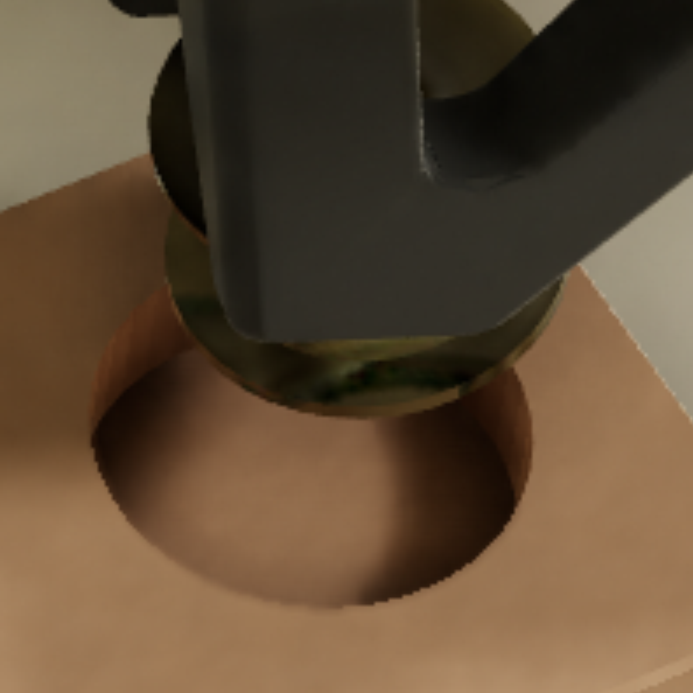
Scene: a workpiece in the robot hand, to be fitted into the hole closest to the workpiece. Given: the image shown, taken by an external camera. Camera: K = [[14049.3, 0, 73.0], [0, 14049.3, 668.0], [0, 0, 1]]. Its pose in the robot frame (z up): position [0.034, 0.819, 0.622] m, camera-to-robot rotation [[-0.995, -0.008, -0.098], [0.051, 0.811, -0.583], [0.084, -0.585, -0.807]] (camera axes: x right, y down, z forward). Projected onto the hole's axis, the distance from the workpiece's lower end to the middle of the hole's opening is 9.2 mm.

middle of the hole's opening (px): (310, 427)
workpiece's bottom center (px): (368, 255)
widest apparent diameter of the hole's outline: 447 px
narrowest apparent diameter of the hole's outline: 353 px
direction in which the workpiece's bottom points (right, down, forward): [0.08, 0.58, 0.81]
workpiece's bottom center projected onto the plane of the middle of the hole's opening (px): (350, 366)
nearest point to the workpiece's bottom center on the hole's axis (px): (328, 316)
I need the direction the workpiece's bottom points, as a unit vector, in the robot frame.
[-0.17, 0.00, -0.99]
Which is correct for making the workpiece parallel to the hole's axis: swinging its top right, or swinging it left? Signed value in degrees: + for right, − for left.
10
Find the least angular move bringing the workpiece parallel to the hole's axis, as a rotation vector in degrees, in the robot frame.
[0, -10, 0]
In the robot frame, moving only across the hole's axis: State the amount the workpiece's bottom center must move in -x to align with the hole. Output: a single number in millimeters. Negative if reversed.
-2.3
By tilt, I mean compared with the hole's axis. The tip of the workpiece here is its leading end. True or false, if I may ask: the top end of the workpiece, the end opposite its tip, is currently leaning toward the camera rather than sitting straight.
True
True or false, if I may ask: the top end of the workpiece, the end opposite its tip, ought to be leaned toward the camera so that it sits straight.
False
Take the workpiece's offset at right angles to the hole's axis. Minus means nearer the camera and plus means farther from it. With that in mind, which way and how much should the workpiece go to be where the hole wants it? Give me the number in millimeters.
-4.2 mm
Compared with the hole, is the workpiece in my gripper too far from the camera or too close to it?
It's too far from the camera.
